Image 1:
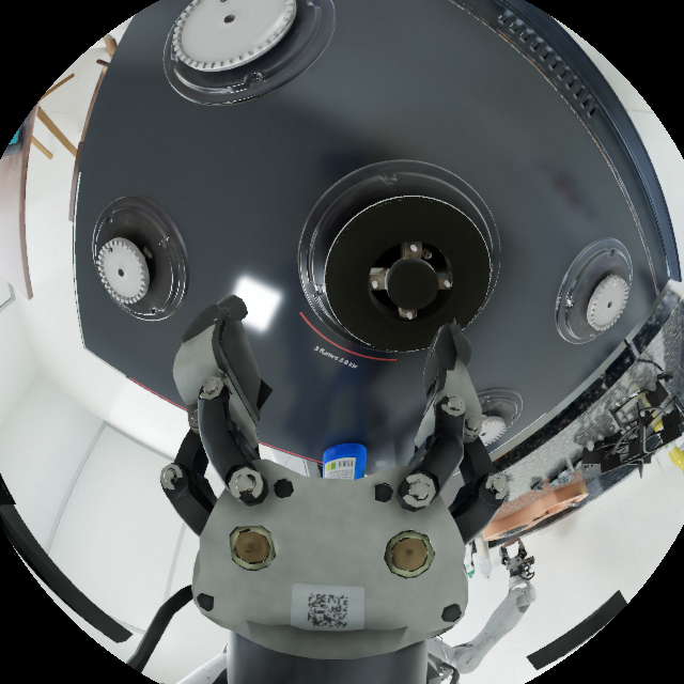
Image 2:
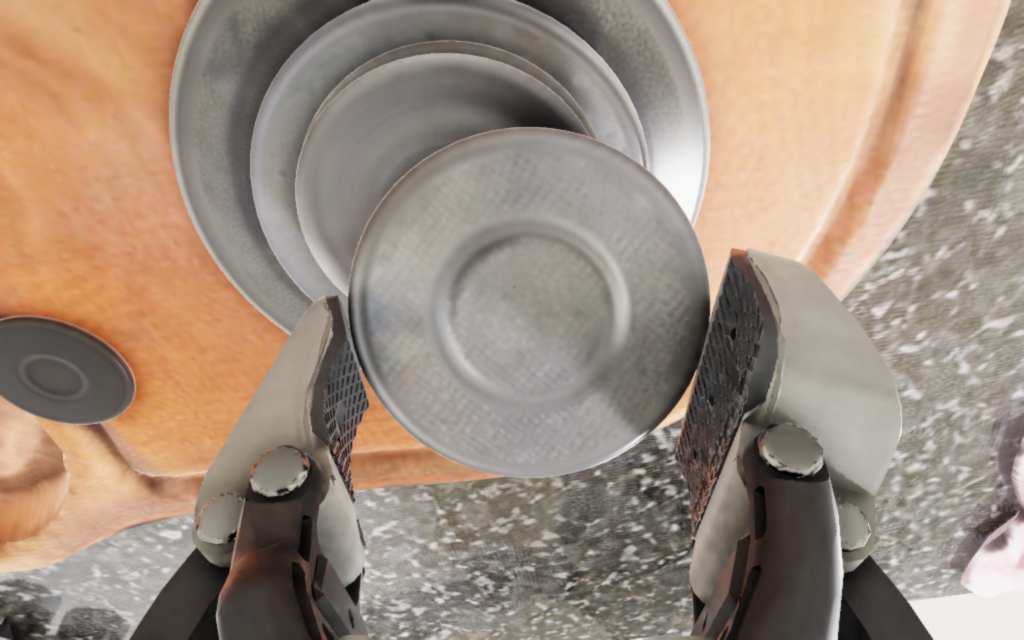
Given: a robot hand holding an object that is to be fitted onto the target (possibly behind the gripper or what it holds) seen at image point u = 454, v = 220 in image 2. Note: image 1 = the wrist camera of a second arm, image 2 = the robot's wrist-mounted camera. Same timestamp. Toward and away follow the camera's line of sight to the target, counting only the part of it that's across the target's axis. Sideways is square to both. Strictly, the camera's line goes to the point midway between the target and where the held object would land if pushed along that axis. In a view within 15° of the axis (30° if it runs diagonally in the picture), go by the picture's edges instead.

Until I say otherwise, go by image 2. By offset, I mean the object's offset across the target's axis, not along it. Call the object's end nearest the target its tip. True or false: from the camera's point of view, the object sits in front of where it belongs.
False
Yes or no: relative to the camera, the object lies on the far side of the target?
Yes
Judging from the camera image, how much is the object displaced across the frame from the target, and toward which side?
16.1 mm toward the right
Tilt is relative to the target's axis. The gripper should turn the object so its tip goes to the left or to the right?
So the tip goes to the left.
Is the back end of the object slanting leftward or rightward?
It slants leftward.
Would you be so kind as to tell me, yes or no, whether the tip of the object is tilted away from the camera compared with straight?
Yes
